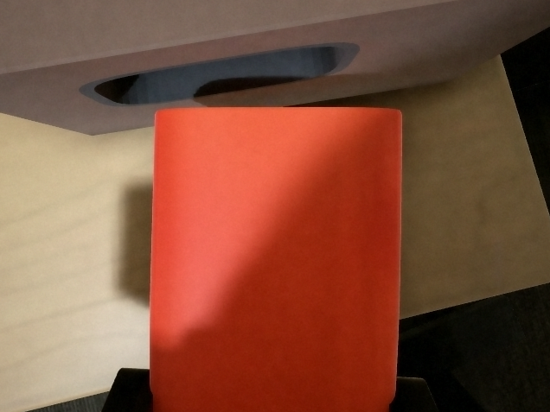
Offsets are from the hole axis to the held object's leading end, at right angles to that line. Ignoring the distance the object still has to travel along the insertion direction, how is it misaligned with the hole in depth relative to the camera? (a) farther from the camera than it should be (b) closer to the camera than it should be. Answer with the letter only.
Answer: b

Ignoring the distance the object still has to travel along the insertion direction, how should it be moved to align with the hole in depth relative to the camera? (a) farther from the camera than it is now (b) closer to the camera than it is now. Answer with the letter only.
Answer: a

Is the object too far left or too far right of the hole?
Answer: right

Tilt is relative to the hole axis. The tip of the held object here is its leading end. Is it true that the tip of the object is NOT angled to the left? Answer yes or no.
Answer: yes
